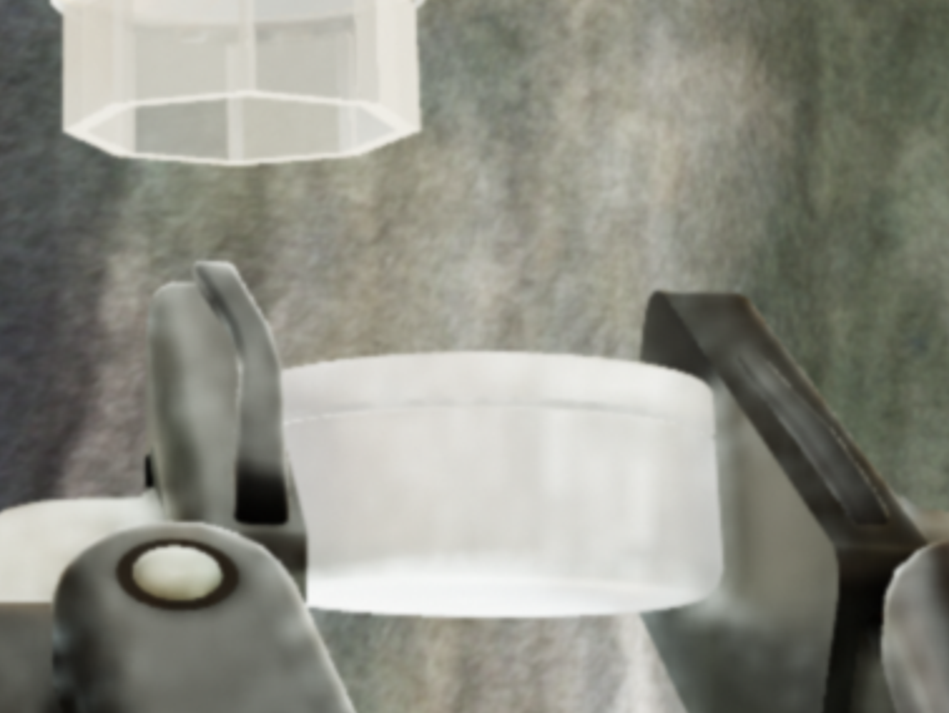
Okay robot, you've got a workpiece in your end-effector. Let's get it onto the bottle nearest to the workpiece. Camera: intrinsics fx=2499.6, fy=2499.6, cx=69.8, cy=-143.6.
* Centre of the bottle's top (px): (242, 131)
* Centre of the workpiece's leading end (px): (473, 393)
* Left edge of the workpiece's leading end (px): (242, 392)
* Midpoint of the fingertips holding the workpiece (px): (436, 423)
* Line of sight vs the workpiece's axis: 80 degrees
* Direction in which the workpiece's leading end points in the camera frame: [0.02, -0.93, 0.37]
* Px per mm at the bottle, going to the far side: 3.3
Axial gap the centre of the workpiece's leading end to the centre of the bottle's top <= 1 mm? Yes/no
No
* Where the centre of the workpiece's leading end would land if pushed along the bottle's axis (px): (461, 117)
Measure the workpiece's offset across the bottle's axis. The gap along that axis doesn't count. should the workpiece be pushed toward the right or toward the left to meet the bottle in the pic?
toward the left
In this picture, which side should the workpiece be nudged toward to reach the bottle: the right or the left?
It should be nudged toward the left.
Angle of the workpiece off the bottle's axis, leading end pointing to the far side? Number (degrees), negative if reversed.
+3
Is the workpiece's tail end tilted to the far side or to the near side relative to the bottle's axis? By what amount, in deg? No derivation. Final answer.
3 degrees to the near side
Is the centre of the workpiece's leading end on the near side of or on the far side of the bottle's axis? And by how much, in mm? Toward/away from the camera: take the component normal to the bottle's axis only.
2.9 mm to the near side
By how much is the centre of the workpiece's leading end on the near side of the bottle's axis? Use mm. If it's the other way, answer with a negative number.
+2.9
